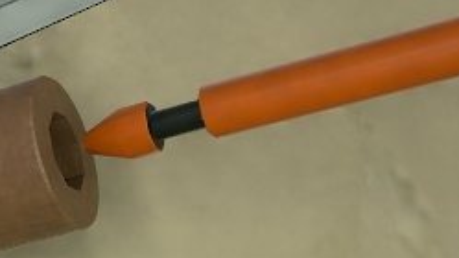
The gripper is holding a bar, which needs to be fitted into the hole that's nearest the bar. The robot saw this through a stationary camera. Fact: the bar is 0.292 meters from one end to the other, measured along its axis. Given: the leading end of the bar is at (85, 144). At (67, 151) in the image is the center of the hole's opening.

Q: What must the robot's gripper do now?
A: It's lined up and straight, so guide it straight in.
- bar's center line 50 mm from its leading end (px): (349, 75)
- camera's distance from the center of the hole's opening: 22.4 cm
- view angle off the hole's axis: 71 degrees
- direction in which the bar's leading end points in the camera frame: [-0.89, 0.28, 0.35]
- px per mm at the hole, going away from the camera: 1.8
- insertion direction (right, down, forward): [-0.90, 0.31, 0.31]
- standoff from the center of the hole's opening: 4 mm
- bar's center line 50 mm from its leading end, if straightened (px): (348, 67)
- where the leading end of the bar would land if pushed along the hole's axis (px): (67, 149)
